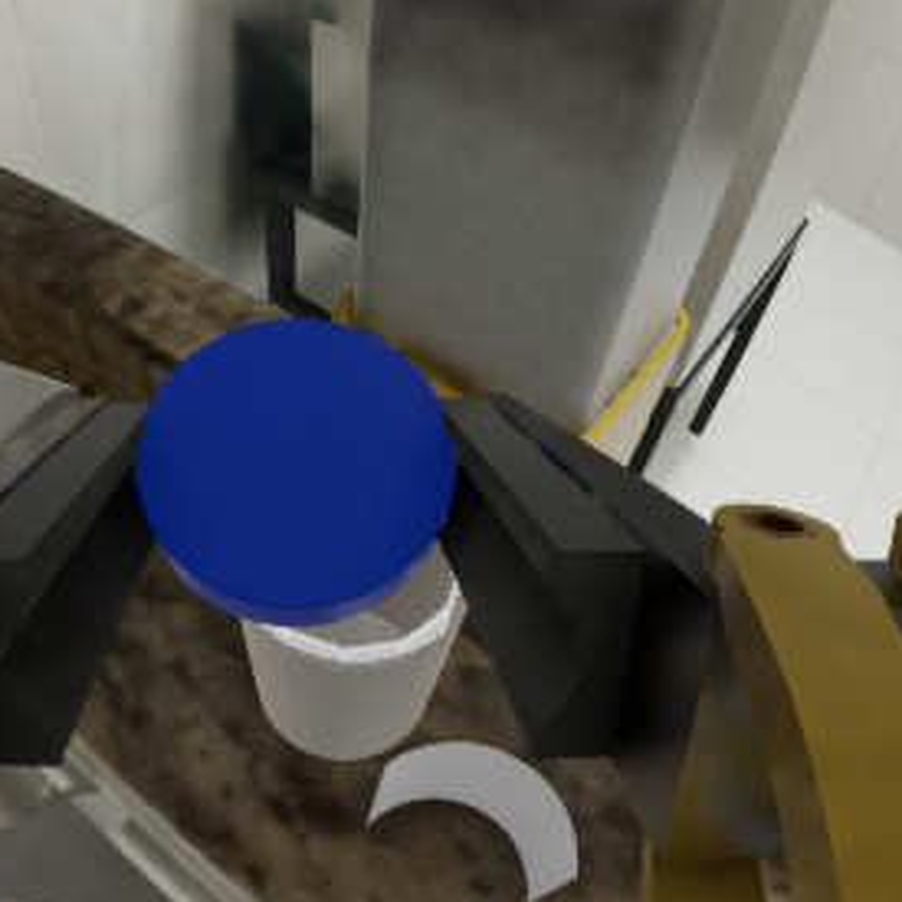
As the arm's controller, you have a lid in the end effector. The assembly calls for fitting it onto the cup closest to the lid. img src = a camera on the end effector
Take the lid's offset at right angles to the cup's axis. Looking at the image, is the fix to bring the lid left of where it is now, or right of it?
The fix is to bring it right.
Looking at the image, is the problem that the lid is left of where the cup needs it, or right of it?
It's left of it.
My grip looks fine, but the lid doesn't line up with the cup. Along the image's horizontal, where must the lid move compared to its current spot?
To the right of it.
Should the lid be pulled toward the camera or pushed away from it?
pushed
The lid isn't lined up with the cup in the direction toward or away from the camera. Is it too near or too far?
Too near
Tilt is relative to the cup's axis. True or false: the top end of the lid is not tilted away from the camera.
True
